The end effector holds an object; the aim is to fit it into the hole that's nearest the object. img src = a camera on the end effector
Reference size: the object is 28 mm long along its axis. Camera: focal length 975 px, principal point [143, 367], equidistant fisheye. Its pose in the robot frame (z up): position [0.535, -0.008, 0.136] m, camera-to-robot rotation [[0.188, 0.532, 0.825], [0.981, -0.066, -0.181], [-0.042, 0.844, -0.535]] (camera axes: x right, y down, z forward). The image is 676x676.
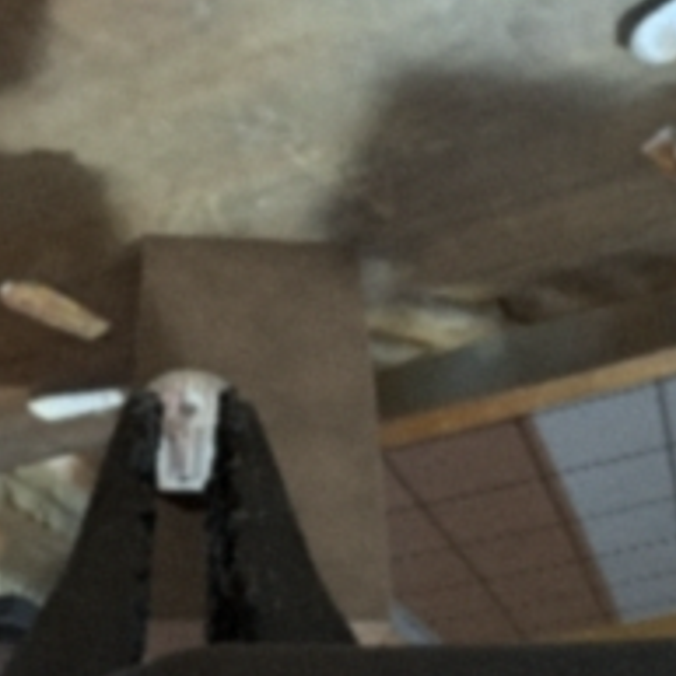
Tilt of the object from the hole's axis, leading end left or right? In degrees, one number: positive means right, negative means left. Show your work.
Leading end at [181, 487]
20 mm back along its center line: [187, 410]
If it were straight, that would be at [188, 424]
The difference has a component of 2.5 px left
At about 7.3 px/mm, that's 2.5 / 7.3 = 0.3 mm
Its tail end leans asin(0.3 / 20) = 1° that way, so its leading end points right
Final answer: 1
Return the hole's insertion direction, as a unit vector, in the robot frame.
[0.98, -0.20, 0.00]
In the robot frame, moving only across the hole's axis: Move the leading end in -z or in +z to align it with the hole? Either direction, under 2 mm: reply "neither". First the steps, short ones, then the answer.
Move right ≈ 2.3 mm, along [0.20, 0.98, 0.09]
Move away from the camera ≈ 9.4 mm, along [0.02, 0.09, -1.00]
z: 2.3 × 0.09 + 9.4 × -1.0 = -9.2 mm
Final answer: -z
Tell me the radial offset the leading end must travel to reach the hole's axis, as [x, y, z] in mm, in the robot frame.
[0.6, 3.1, -9.1]
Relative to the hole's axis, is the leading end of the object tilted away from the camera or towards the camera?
towards
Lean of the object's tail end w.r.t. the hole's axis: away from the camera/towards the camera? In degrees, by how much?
7° away
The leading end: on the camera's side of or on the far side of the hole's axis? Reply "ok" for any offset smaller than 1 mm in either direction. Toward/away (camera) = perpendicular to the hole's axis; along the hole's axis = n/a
camera's side
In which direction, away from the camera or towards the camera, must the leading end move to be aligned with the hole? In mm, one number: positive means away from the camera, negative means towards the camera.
9.4
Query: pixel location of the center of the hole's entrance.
[193, 500]
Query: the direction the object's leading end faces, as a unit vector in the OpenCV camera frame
[-0.01, 0.63, 0.78]
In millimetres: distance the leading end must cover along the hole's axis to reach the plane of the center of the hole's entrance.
24.4 mm
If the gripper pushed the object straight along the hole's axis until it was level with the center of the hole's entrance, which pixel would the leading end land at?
[174, 546]
